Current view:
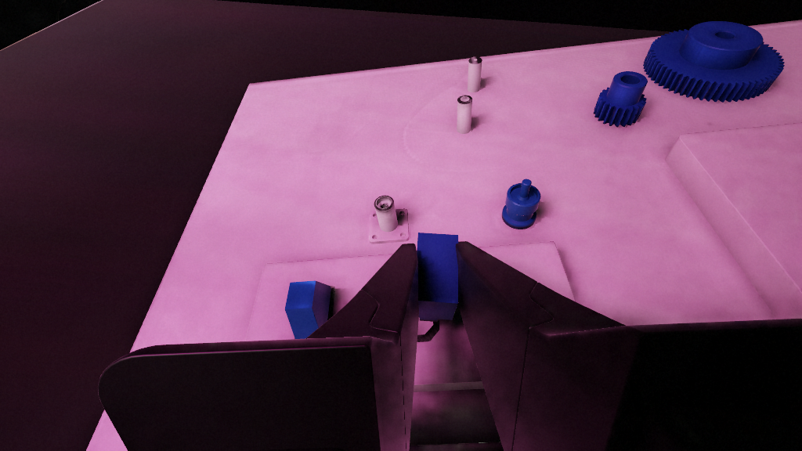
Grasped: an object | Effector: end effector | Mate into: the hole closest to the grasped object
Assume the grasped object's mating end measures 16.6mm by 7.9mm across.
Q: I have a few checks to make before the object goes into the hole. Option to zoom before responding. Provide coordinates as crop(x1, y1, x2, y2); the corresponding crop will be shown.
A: crop(360, 220, 520, 380)
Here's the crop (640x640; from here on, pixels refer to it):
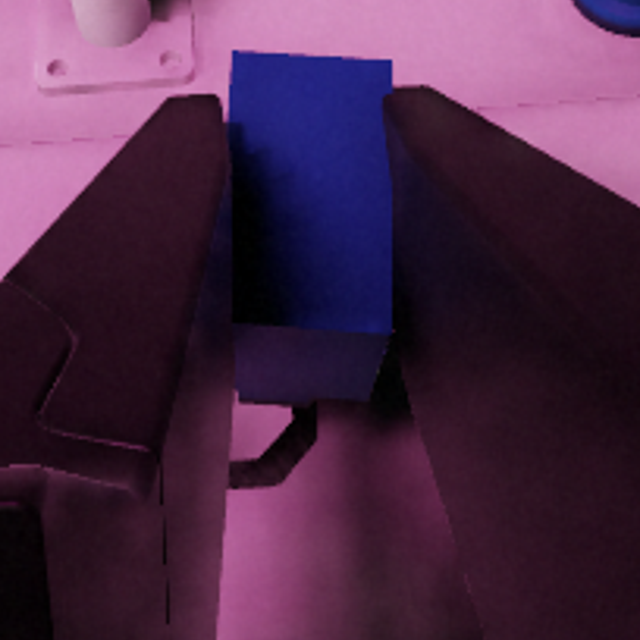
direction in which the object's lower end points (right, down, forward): [0.02, 0.51, 0.86]
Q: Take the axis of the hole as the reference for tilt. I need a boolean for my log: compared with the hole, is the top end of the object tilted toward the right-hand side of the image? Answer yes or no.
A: yes
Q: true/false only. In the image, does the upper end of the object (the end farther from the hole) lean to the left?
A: false
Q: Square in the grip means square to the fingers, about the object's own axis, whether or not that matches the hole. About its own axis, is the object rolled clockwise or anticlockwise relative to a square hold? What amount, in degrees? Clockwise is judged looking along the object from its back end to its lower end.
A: 6.9 degrees clockwise
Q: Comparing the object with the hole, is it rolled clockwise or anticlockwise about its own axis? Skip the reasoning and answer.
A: clockwise
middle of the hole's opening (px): (233, 359)
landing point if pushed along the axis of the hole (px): (289, 330)
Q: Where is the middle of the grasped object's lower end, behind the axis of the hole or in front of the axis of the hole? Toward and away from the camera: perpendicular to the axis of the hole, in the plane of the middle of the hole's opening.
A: behind
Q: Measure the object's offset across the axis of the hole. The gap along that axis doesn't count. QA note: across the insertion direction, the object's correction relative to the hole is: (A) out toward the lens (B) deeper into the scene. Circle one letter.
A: A
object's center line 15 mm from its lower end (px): (298, 246)
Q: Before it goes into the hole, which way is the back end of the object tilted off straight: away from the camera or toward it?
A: The back end is tilted 7.3° toward the camera.
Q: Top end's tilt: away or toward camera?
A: toward
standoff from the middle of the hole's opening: 3.8 mm
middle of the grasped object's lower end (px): (288, 311)
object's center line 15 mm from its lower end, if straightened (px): (280, 225)
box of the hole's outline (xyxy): [176, 266, 291, 462]
